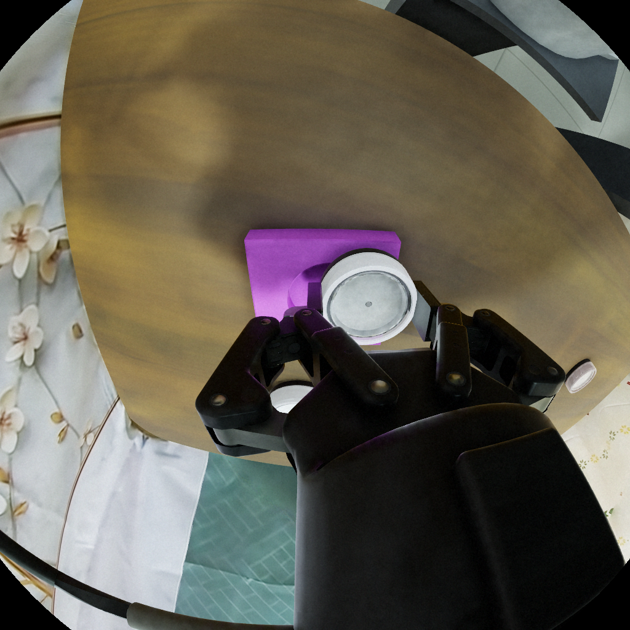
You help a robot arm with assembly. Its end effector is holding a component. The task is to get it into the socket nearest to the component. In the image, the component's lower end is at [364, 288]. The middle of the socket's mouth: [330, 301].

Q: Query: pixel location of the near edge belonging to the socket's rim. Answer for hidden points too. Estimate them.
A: [323, 263]

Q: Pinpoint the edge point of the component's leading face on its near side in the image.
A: [359, 247]

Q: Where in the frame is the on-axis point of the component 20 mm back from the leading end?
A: [369, 306]

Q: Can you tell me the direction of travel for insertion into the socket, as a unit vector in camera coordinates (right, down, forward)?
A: [0.01, -0.63, 0.77]

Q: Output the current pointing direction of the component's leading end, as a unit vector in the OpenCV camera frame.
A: [-0.01, -0.62, 0.79]

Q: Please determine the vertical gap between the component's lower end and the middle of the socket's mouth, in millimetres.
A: 7 mm

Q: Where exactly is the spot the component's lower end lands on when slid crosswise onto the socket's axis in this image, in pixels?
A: [331, 307]

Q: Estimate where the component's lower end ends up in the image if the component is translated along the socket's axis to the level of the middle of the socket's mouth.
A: [362, 282]

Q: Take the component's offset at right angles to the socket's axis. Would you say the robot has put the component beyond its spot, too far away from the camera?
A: No

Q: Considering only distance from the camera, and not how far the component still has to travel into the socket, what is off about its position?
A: It is too close to the camera

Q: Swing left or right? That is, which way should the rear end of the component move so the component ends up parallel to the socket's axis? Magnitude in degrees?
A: Left, 2°

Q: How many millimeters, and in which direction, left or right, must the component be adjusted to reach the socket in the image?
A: 23 mm, left

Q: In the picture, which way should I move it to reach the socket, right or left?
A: left
